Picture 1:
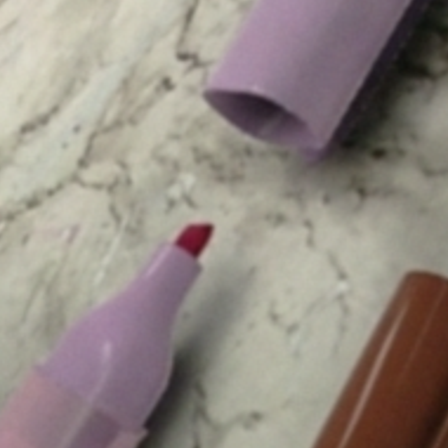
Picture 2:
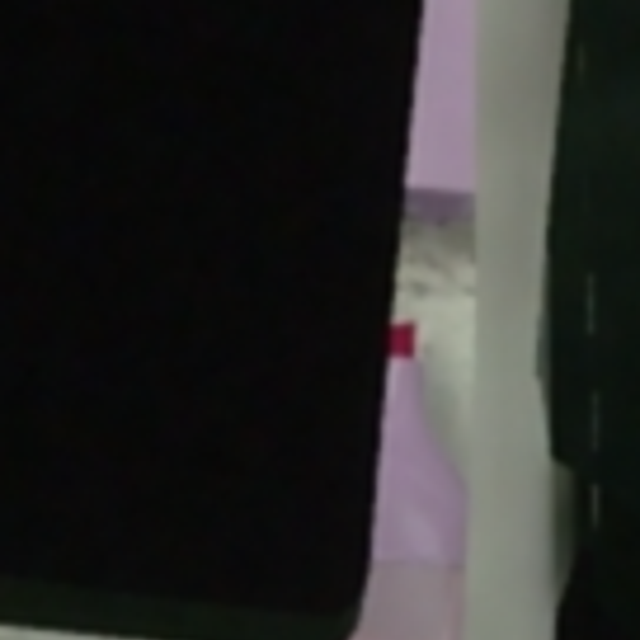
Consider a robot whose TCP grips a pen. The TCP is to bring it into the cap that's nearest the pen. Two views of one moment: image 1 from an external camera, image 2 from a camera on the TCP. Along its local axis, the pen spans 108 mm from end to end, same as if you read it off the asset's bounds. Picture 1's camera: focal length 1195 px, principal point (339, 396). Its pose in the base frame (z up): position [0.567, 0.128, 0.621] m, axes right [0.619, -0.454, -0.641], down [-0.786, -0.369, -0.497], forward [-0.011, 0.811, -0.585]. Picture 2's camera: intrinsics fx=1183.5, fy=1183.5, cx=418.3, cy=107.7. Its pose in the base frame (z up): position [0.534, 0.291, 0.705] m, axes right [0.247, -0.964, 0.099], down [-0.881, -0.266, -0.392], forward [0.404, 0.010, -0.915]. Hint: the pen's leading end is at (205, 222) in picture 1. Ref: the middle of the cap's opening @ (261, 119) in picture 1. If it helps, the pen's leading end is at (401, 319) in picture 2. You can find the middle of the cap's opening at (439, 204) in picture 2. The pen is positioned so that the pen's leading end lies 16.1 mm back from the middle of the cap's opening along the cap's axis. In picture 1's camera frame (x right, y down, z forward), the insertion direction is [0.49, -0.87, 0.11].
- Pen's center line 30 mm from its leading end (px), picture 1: (91, 395)
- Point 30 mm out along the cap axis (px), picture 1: (155, 298)
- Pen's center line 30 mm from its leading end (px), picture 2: (385, 552)
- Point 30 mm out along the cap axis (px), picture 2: (425, 423)
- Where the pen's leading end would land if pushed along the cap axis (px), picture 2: (409, 206)
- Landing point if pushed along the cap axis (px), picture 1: (260, 129)
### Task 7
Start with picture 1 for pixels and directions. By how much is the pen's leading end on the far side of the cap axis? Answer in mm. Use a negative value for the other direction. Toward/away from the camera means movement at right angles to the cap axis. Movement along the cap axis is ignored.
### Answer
4.7
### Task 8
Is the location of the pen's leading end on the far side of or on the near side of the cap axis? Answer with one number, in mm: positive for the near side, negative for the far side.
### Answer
-4.7
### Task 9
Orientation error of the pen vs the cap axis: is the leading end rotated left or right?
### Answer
Right
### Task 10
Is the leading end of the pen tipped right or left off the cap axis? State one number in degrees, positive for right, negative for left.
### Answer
2.9
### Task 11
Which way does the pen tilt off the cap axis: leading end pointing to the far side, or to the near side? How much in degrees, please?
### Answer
Far side, 1.2°
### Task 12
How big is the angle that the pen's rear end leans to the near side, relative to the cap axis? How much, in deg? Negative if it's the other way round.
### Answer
1.2
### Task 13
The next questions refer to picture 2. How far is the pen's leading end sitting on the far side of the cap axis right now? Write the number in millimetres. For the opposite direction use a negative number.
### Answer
2.3
